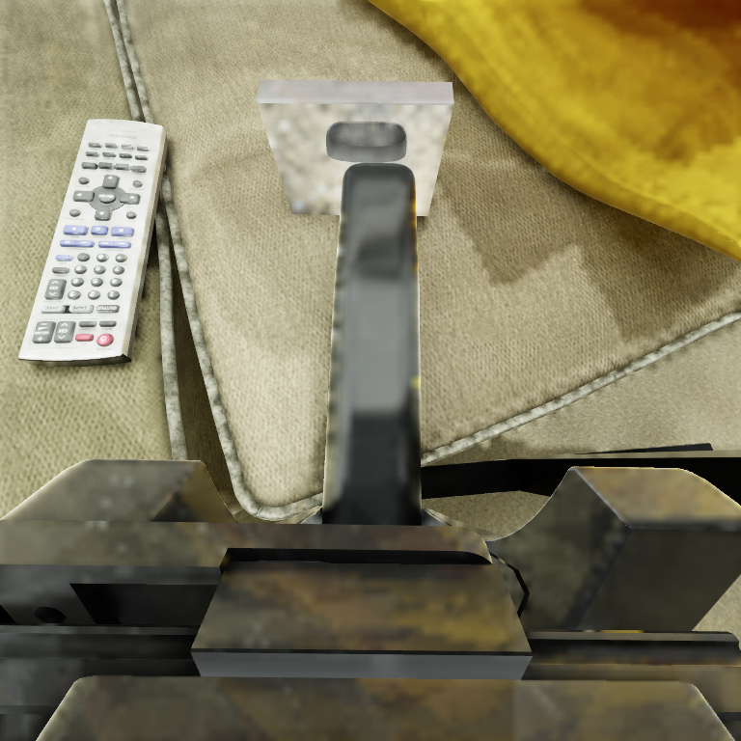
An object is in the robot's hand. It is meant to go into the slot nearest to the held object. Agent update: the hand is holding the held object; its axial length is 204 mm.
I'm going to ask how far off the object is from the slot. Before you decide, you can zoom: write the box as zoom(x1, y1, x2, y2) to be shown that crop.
zoom(200, 0, 620, 420)
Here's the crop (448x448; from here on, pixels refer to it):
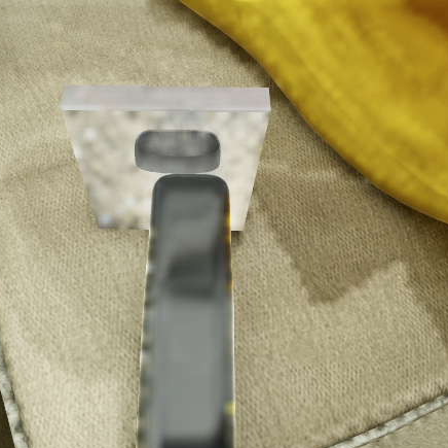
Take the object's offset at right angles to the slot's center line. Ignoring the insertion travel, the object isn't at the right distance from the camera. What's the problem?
It's too far from the camera.
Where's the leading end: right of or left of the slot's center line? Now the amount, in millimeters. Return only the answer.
7.5 mm right
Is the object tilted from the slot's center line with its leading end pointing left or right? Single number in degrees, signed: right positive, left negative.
0
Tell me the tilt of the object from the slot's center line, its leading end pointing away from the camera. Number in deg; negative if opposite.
-8
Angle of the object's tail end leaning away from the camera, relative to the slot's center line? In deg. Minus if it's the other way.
8
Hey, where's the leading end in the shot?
(191, 184)
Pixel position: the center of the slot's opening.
(177, 153)
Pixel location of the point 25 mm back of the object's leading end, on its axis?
(190, 225)
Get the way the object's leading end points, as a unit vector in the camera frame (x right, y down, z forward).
[0.02, -0.99, 0.15]
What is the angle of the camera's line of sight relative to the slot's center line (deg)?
36
